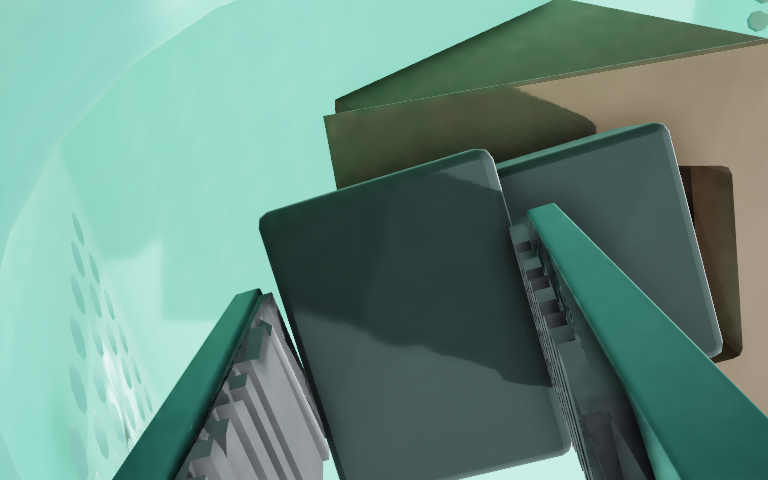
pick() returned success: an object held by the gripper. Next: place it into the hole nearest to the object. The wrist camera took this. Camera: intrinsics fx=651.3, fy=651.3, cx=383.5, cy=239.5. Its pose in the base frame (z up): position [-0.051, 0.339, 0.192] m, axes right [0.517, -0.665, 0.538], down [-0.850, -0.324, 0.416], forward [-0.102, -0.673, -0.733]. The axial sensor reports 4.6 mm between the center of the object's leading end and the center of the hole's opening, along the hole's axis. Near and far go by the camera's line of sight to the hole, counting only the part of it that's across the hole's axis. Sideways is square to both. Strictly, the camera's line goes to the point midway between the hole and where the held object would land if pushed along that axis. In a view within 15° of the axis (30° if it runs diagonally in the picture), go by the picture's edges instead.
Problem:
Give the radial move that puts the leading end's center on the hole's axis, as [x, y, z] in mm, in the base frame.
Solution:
[4.2, -12.3, 11.5]
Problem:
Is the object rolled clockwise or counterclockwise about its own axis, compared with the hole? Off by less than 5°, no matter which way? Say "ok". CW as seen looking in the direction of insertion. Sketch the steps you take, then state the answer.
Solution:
Across its leading end, its midline runs from (342, 306) to (648, 222)
Matched to the hole, that would run from (337, 287) to (652, 243)
So it's rolled about 8° counterclockwise
=> Counterclockwise
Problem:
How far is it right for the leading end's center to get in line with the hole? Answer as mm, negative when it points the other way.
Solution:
13.0
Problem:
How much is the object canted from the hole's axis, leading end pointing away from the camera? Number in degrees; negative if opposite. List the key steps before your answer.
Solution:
If it were straight, the object would be seen about 15° from end-on
It's seen about 10° from end-on
Its rear end leans 15 - 10 = 5° towards the camera, so its leading end points away from the camera
=> 5
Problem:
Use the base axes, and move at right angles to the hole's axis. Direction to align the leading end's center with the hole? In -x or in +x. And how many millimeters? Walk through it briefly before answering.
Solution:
Move right ≈ 13.0 mm, along [0.82, -0.35, 0.46]
Move away from the camera ≈ 11.5 mm, along [-0.56, -0.68, 0.48]
x: 13.0 × 0.82 + 11.5 × -0.56 = 4.2 mm
=> +x, 4.2 mm
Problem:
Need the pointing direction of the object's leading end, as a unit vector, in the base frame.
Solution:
[0.06, -0.69, -0.72]
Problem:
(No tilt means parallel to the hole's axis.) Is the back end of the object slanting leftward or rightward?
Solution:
It slants rightward.
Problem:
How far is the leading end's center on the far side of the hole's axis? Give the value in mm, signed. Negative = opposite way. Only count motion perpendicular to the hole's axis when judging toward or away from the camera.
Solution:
-11.5
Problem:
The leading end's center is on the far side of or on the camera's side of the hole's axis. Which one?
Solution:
Camera's side
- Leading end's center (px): (490, 265)
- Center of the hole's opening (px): (571, 285)
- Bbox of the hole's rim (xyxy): [400, 165, 740, 409]
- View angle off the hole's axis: 19°
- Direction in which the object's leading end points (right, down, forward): [0.10, -0.13, 0.99]
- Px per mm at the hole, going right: 5.1
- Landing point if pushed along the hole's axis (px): (489, 260)
